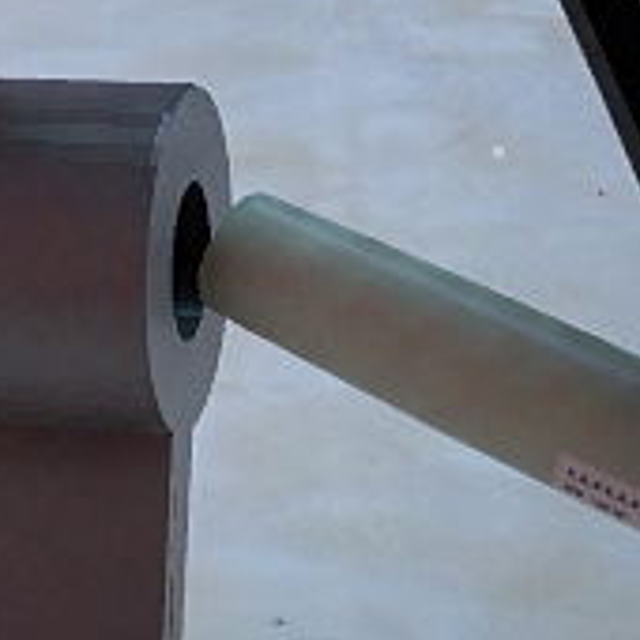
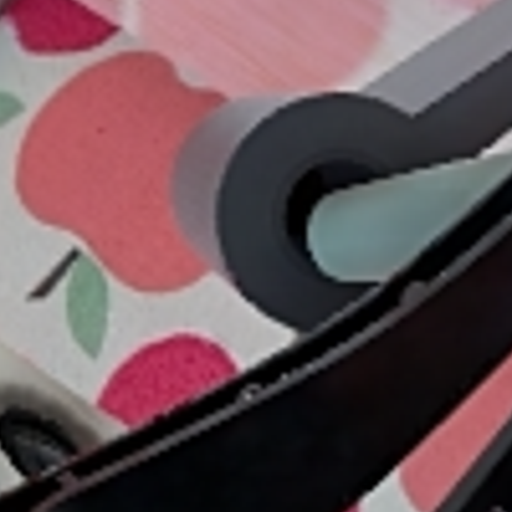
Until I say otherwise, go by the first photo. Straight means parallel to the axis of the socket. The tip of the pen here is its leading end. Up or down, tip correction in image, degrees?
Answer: Down 22°
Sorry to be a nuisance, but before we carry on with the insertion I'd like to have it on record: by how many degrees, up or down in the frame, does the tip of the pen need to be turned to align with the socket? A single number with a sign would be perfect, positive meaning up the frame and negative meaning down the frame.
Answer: -22°
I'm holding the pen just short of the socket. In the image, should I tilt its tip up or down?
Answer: Down
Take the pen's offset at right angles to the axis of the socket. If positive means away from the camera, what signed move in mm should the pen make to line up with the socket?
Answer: +2 mm
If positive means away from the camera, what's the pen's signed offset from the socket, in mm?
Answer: -2 mm
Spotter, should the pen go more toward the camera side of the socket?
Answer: No
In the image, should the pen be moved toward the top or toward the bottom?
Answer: Bottom
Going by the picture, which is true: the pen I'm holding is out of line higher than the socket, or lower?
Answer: higher
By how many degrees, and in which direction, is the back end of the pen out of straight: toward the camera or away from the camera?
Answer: 4°, toward the camera
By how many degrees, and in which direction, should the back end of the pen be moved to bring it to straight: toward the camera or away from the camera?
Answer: 4°, away from the camera
